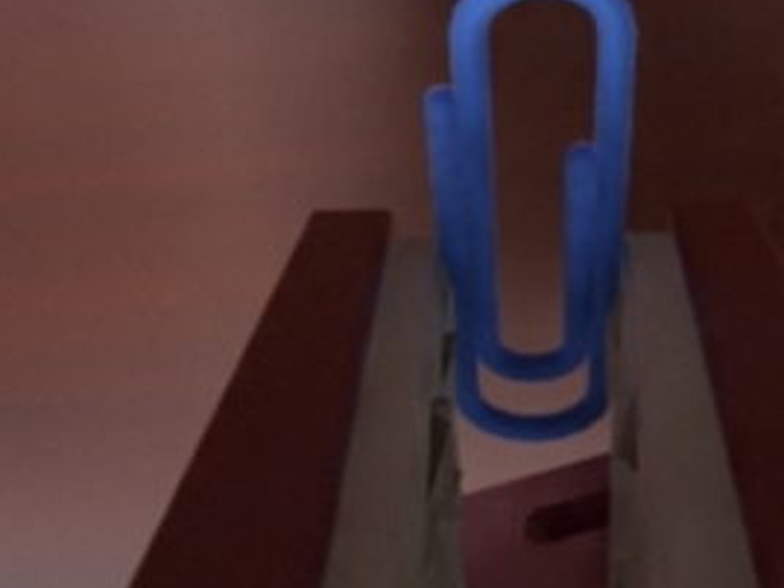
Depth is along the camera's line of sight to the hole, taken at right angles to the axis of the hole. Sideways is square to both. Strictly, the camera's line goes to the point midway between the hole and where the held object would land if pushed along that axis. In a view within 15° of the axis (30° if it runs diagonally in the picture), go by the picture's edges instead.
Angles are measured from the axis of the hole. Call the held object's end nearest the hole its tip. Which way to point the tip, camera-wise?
Toward the camera.
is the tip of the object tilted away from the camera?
yes
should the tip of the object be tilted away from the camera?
no
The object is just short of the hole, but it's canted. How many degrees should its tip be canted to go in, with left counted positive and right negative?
-21°
